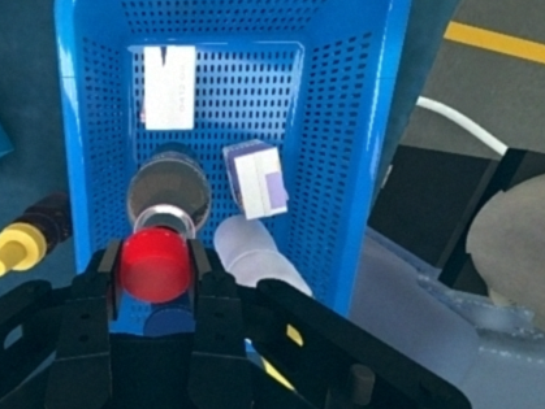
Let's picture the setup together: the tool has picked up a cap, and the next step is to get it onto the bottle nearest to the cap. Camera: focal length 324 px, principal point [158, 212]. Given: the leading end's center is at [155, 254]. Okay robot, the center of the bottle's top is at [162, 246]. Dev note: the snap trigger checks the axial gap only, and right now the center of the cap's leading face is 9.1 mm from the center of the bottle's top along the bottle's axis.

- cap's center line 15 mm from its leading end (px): [155, 277]
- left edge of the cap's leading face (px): [122, 251]
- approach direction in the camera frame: [0.07, -0.30, 0.95]
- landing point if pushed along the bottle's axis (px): [156, 246]
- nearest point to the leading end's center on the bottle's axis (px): [161, 254]
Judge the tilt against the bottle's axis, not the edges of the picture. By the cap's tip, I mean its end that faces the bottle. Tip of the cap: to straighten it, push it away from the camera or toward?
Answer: Away
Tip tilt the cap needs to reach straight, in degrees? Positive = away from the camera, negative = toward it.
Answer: +14°
